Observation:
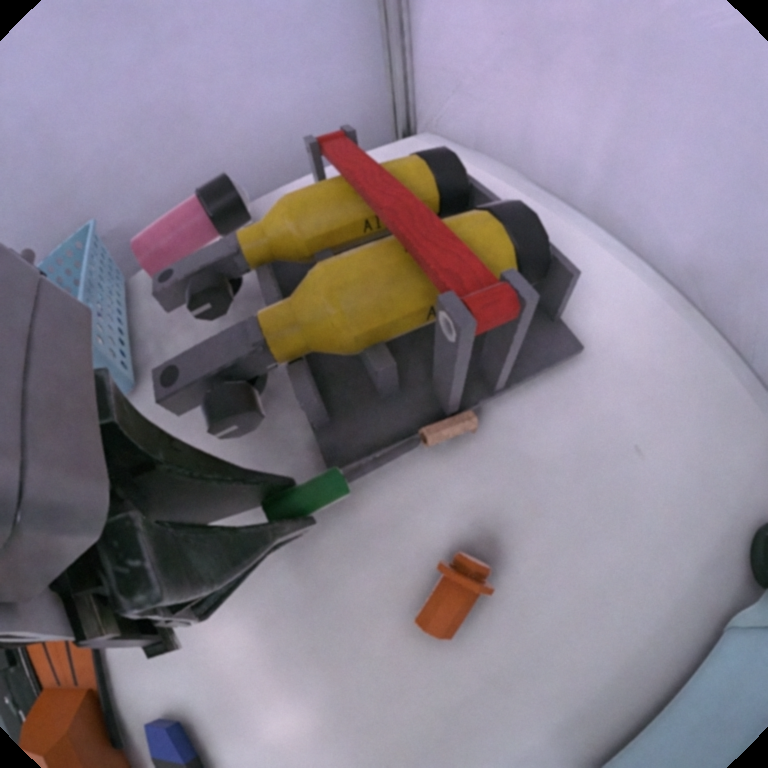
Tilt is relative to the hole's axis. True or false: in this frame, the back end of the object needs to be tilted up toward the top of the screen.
True
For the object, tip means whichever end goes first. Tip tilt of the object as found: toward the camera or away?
As found, the tip is tilted 2° away from the camera.
